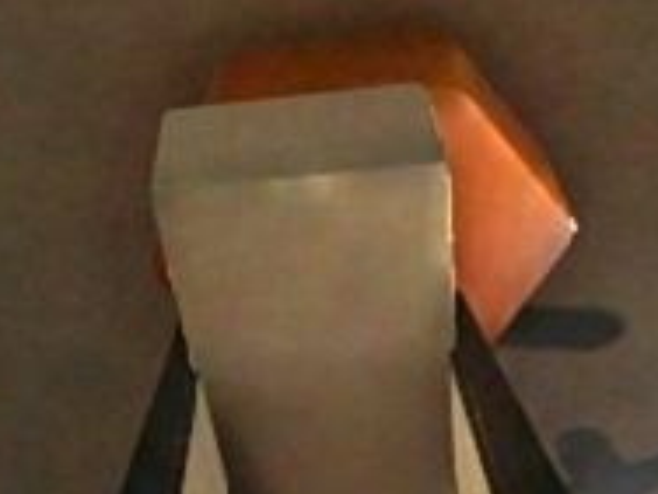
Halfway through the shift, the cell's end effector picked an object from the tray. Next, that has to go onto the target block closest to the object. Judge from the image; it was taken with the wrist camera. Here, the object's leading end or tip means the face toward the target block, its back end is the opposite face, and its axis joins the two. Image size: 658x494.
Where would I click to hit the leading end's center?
x=318, y=286

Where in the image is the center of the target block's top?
x=359, y=253

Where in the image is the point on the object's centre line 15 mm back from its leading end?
x=326, y=385

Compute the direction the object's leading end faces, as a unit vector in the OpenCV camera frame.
[0.02, -0.49, 0.87]

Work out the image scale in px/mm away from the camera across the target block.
5.9

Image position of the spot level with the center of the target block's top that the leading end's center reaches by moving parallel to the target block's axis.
x=317, y=269

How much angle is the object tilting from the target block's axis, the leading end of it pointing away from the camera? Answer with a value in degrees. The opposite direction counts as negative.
0.8

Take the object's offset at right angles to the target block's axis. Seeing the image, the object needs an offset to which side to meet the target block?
The right

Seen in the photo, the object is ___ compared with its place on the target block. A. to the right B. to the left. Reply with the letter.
B

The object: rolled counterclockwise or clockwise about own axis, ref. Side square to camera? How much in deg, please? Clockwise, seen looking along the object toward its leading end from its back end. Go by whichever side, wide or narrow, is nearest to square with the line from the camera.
counterclockwise, 2.6°

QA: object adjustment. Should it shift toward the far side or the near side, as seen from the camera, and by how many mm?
Near side, 2.1 mm

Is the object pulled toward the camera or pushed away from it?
pushed
